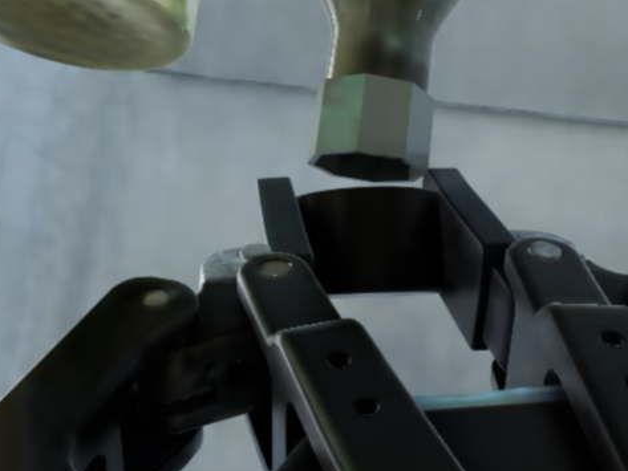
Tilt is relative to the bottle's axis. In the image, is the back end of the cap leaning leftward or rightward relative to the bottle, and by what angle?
Rightward, 9°
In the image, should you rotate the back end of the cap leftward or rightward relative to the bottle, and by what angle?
Leftward, 9°
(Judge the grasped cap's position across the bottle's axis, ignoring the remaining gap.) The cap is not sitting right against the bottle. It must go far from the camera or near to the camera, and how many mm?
Far from the camera, by 3.5 mm.
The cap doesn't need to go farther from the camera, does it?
Yes, it does.
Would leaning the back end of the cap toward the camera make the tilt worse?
No
